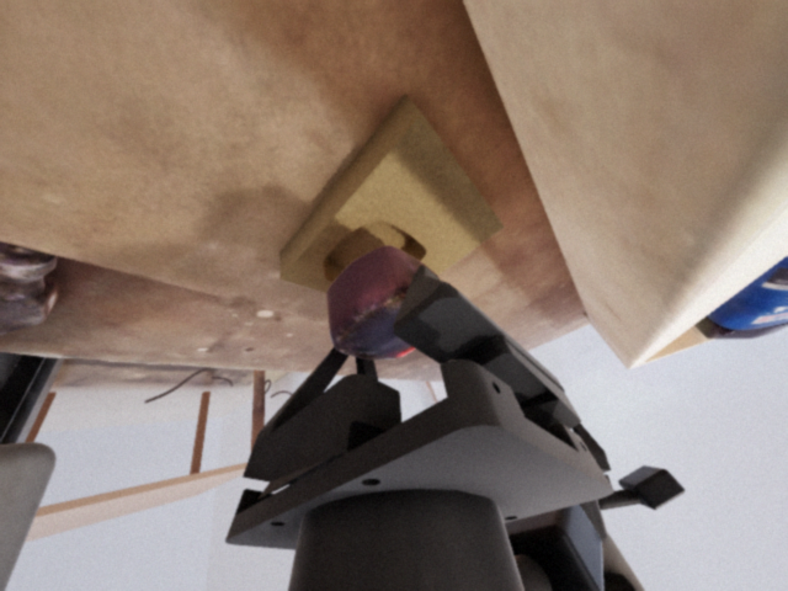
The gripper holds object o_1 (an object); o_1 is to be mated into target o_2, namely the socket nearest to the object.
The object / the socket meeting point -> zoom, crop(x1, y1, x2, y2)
crop(240, 150, 450, 360)
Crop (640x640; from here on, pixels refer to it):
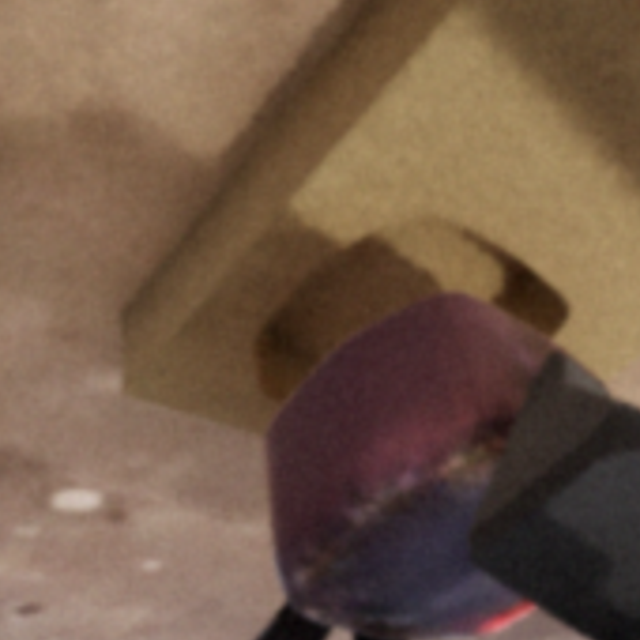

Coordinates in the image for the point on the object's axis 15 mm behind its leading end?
(456, 472)

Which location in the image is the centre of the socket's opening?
(417, 343)

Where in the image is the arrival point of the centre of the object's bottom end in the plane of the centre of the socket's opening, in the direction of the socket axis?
(415, 342)

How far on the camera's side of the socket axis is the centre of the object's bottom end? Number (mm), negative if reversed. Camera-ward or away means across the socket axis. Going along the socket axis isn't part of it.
0

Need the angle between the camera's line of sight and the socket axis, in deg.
49 degrees

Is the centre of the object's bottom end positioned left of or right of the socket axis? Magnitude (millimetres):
0 mm

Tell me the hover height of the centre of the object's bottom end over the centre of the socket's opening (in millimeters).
23 mm

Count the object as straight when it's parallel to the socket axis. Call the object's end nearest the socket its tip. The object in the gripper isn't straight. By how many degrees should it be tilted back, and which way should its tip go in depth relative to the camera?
7°, tip toward the camera

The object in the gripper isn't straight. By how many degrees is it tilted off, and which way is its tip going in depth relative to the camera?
7°, tip away from the camera

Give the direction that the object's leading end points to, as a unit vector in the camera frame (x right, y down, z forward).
[-0.26, -0.73, 0.63]

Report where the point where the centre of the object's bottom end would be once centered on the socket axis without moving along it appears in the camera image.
(441, 420)

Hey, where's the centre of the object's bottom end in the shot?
(439, 419)

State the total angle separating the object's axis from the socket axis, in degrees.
7 degrees
